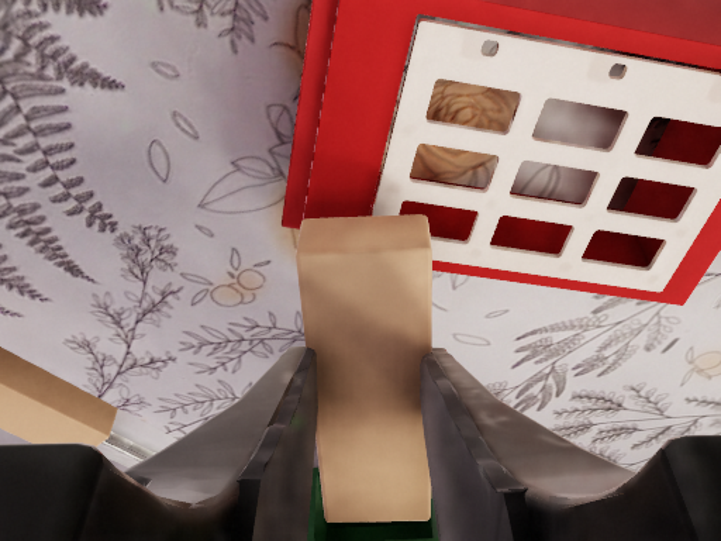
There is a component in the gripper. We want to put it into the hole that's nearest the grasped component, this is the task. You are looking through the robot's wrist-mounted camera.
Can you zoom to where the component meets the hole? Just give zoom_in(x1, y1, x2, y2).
zoom_in(190, 111, 620, 541)
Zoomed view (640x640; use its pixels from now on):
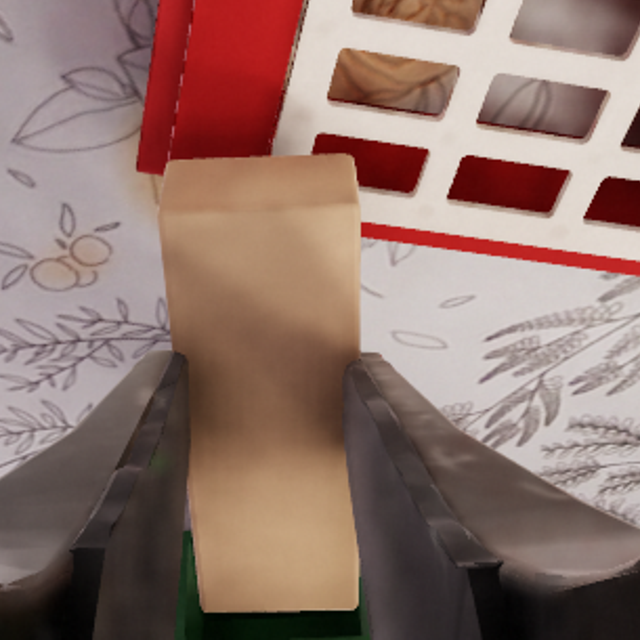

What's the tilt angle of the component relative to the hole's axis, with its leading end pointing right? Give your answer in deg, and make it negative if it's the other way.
-1.1

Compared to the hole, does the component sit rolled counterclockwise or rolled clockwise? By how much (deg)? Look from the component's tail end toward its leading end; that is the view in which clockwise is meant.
0.8° clockwise

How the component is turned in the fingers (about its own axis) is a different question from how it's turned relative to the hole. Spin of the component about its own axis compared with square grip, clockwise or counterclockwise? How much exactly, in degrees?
1.2° clockwise

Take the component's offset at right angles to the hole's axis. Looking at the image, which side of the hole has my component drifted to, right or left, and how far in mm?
Right, 1 mm

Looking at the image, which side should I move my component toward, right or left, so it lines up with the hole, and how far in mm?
Left, 1 mm

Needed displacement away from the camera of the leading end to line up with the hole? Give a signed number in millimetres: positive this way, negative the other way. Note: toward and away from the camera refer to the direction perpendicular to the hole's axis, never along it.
0

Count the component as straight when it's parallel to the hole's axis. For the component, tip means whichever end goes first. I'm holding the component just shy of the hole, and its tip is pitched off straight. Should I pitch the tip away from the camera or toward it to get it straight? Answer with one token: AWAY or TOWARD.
AWAY

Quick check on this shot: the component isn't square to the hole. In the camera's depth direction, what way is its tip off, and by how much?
Toward the camera, 9.3°

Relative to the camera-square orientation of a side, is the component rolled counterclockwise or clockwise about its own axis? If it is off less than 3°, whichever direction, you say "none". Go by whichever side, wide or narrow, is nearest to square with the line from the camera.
none
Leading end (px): [279, 577]
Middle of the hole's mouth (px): [276, 585]
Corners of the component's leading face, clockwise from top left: [205, 545], [353, 542], [359, 612], [200, 615]
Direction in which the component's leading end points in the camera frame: [0.05, 0.85, 0.53]
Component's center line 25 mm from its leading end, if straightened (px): [272, 487]
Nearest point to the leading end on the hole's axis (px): [275, 576]
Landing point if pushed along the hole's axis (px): [280, 587]
